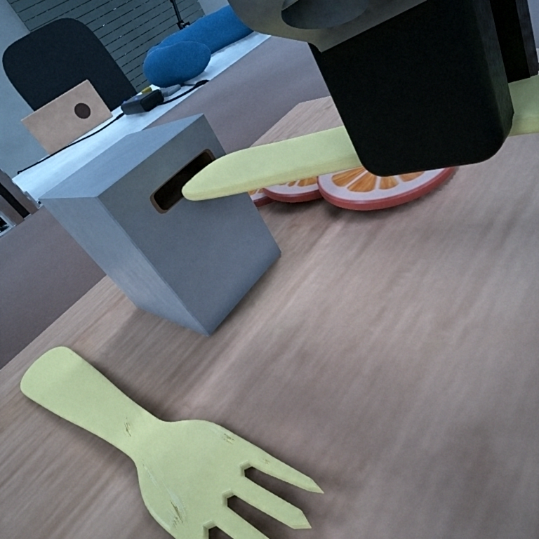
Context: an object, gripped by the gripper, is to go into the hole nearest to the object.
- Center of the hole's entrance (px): [185, 180]
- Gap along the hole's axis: 6.9 mm
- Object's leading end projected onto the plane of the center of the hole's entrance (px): [185, 180]
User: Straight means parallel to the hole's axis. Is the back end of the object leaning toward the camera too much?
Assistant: Yes
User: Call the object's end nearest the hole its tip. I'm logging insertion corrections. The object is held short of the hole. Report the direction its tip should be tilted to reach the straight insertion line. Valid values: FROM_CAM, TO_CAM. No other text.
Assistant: TO_CAM
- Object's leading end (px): [196, 179]
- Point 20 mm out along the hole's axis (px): [221, 177]
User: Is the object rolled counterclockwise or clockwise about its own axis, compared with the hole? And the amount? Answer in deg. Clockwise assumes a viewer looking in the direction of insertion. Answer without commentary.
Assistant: Clockwise, 1°
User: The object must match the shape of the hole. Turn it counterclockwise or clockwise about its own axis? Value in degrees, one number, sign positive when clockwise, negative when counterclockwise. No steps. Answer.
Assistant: -1
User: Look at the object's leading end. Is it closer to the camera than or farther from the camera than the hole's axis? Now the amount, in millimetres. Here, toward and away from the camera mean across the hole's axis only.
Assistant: Closer, 0.1 mm
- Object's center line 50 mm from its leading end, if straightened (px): [319, 169]
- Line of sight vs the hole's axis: 32°
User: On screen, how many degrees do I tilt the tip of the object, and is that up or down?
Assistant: 5°, up
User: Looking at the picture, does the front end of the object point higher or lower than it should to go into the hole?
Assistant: lower
